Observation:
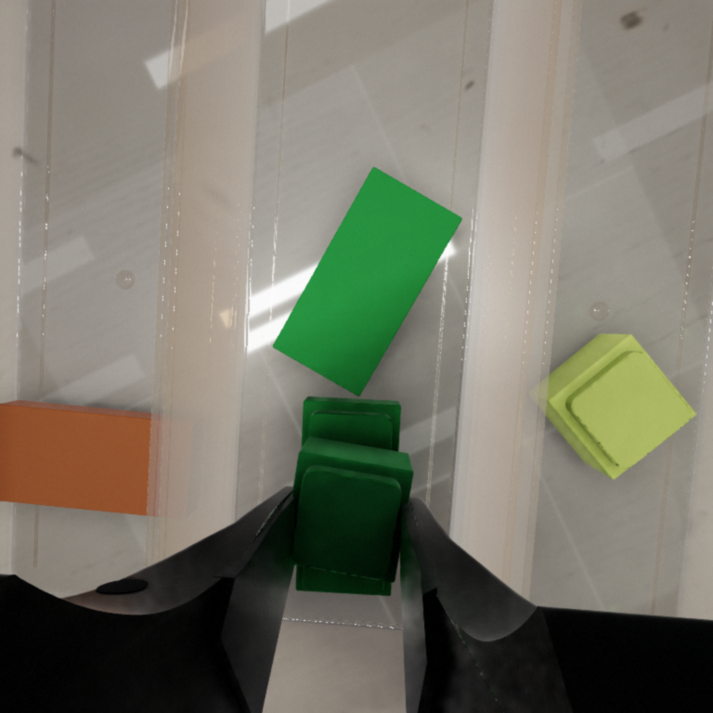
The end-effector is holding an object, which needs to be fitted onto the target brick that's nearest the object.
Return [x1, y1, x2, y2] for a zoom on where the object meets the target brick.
[130, 280, 560, 710]
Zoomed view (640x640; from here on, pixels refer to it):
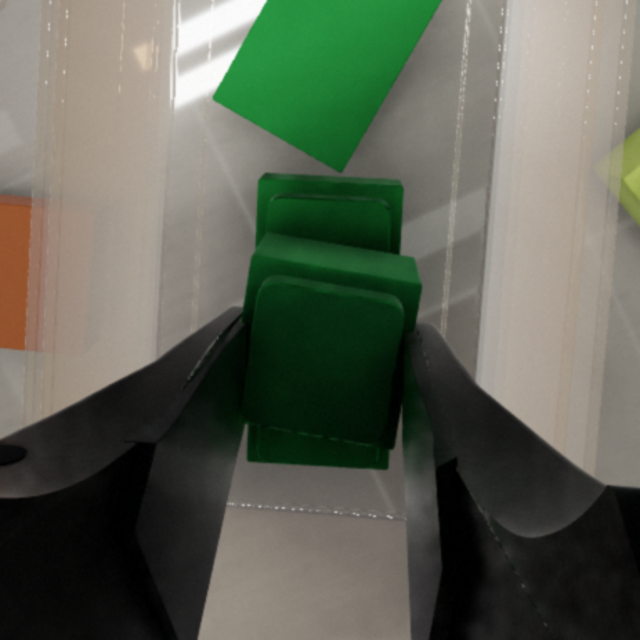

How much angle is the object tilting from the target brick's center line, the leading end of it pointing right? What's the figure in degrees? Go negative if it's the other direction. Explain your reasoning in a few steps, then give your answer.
Leading end at (328, 317)
20 mm back along its center line: (322, 355)
If it were straight, that would be at (324, 355)
The difference has a component of 2.2 px left
At about 5.47 px/mm, that's 2.2 / 5.47 = 0.4 mm
Its back end leans asin(0.4 / 20) = 1° that way, so its leading end points right
Final answer: +1

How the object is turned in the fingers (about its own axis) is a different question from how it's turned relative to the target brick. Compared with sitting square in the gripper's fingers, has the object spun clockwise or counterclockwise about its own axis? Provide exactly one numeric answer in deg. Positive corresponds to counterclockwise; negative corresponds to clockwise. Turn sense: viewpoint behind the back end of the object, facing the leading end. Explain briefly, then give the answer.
Across its leading end, its midline runs from (254, 304) to (403, 330)
Square in the fingers, that would run from (253, 314) to (404, 321)
So it's rolled about 7° clockwise
Final answer: -7

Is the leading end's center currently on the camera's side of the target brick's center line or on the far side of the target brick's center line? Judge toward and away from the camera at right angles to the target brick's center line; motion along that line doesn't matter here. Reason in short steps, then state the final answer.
Leading end at (328, 317), target brick at (322, 334)
Gap along the axis ≈ 1.3 mm
Pushed straight on, it lands at (328, 315)
Its miss has a component of 19.5 px towards the camera
Scale that way ≈ 4.6 px/mm
Offset = 19.5 / 4.6 = 4.2 mm
Final answer: Camera's side

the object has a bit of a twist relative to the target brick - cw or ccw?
cw

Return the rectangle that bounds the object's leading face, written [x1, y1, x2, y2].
[242, 231, 415, 403]

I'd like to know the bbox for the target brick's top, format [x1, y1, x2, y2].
[254, 195, 392, 471]

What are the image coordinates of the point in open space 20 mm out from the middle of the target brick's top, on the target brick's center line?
(318, 374)

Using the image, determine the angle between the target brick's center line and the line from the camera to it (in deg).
21

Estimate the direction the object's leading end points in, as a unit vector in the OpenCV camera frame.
[0.04, -0.06, 1.00]

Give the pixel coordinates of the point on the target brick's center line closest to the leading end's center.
(322, 336)

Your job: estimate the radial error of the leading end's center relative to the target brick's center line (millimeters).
4.3
